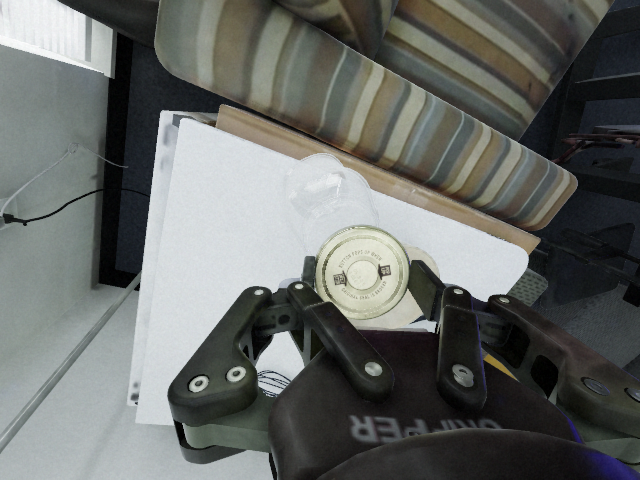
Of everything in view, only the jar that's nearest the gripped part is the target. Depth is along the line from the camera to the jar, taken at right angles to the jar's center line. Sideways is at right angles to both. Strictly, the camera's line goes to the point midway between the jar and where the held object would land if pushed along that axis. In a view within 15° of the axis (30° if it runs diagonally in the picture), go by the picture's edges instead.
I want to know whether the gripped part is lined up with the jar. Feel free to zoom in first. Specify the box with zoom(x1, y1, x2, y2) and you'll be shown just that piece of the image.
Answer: zoom(240, 150, 450, 360)
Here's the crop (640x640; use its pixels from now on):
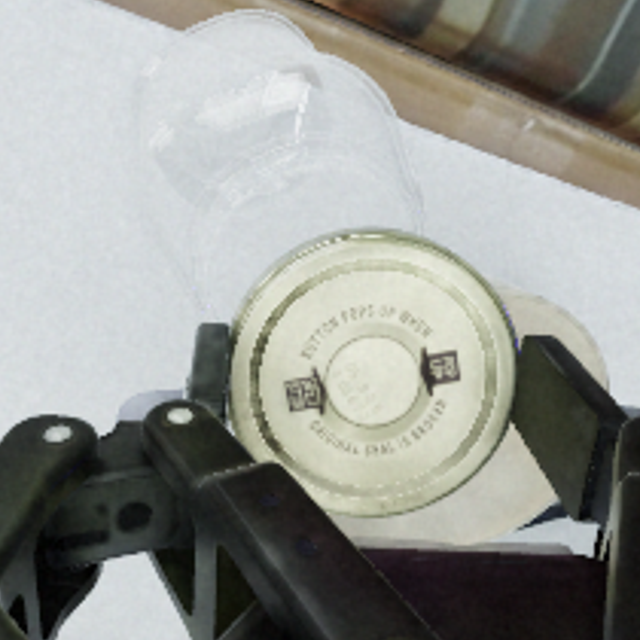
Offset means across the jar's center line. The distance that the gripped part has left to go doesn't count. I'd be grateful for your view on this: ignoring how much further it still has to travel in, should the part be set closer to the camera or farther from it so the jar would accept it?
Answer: closer
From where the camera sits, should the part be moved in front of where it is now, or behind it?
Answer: in front
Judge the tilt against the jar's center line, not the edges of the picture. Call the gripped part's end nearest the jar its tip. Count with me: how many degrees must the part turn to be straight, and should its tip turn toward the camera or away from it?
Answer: 17 degrees, toward the camera.
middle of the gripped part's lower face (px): [365, 368]
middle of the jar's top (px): [316, 276]
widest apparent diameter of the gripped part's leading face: 287 px
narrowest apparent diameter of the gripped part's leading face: 271 px
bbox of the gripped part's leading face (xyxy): [223, 227, 508, 500]
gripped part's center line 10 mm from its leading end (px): [373, 382]
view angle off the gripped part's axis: 20°
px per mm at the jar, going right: 4.2
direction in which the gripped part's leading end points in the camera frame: [-0.01, -0.18, 0.98]
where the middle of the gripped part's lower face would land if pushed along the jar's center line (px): [348, 334]
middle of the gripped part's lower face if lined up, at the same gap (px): [331, 306]
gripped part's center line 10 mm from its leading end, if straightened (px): [378, 393]
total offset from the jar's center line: 19.3 mm
